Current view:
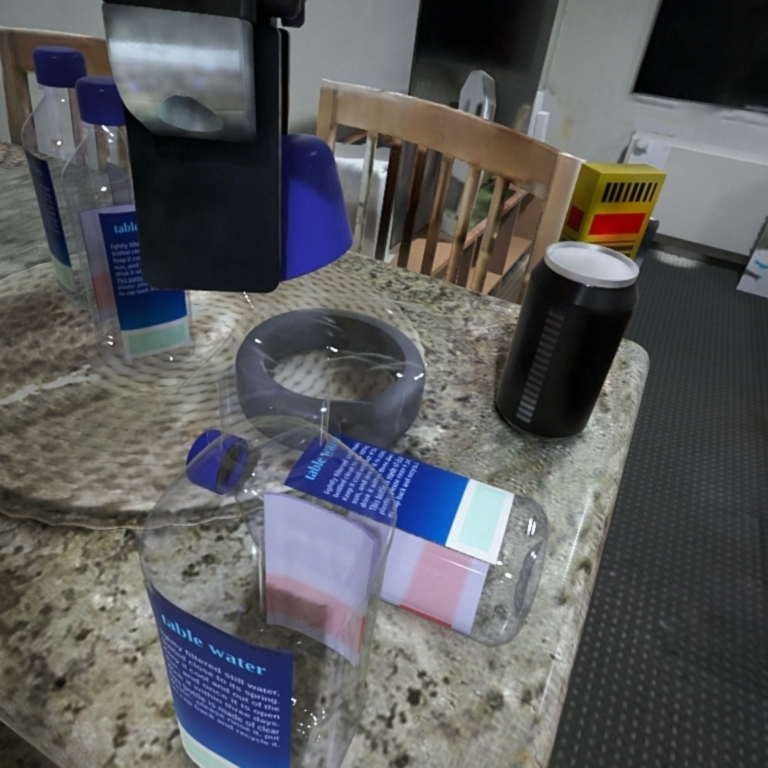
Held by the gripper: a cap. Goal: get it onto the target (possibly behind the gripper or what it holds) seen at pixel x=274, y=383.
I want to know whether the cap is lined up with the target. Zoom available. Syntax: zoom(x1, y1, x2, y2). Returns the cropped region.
zoom(40, 120, 430, 510)
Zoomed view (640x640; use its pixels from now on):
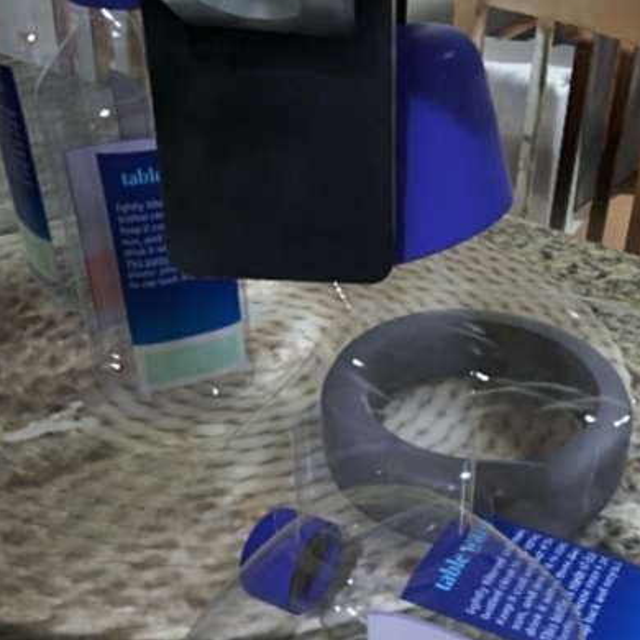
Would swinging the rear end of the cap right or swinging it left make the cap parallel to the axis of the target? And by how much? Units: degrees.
right, 15°
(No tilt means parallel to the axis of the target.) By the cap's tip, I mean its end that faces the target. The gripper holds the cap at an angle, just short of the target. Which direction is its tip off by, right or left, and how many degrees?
Right, 15 degrees
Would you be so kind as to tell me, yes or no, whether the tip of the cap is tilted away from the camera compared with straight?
No
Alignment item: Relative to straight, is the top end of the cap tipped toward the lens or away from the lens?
The top end is tipped 8° away from the lens.
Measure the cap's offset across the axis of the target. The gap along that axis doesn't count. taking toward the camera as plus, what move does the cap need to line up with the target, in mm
-1.5 mm
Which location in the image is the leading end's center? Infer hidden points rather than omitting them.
[385, 225]
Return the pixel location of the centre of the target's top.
[385, 432]
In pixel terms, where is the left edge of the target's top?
[290, 432]
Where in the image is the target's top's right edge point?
[477, 431]
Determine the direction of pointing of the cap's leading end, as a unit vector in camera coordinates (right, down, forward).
[0.18, 0.84, 0.51]
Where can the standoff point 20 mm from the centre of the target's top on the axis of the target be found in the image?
[385, 305]
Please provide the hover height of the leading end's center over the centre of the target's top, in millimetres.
31.5 mm
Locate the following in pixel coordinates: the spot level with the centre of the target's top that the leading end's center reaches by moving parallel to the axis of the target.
[386, 438]
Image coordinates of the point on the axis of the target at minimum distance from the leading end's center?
[384, 220]
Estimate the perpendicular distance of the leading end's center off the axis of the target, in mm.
1.5 mm
